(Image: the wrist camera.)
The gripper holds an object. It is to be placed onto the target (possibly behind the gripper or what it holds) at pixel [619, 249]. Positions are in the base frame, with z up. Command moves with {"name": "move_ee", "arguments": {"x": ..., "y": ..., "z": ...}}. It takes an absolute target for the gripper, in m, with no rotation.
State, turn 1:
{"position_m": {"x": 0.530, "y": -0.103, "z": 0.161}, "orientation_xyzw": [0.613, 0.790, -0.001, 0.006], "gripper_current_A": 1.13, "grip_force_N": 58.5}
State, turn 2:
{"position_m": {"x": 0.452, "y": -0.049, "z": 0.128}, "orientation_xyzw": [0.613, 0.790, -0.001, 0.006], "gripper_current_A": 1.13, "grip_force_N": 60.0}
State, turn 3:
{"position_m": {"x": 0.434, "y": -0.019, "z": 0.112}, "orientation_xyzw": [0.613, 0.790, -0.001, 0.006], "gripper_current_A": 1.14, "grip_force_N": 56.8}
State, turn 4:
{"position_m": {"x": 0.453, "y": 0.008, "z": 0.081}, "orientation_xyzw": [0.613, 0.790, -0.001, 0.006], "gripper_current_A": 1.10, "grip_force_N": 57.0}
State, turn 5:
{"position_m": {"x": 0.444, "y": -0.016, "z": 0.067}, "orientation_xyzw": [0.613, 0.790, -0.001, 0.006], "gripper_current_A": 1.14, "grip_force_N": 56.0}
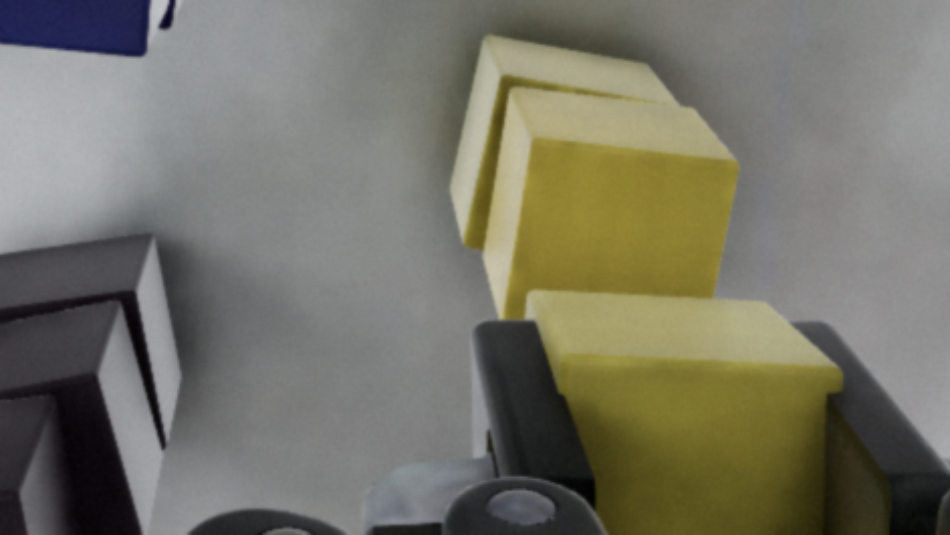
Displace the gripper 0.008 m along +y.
{"name": "move_ee", "arguments": {"x": 0.444, "y": -0.008, "z": 0.067}}

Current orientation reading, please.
[0.613, 0.790, -0.001, 0.006]

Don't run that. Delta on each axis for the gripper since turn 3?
{"x": 0.010, "y": 0.003, "z": -0.045}
